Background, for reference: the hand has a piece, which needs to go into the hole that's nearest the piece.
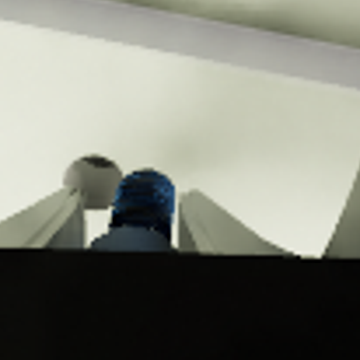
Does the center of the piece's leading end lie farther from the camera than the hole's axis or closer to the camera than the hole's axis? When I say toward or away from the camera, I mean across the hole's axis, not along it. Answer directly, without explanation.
closer

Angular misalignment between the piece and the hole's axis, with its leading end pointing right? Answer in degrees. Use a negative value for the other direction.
1

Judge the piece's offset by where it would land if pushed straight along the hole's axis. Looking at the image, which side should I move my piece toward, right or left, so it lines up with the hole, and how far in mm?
Left, 7.6 mm

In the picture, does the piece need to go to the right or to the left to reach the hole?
It needs to go to the left.
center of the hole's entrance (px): (94,183)
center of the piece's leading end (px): (146,193)
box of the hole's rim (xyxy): [63, 155, 124, 210]
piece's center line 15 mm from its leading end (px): (136,249)
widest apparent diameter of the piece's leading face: 60 px
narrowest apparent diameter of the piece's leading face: 54 px
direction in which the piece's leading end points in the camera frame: [0.10, -0.29, 0.95]
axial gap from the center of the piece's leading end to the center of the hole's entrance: 8.7 mm
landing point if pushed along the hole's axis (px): (150,164)
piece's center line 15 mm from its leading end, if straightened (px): (138,251)
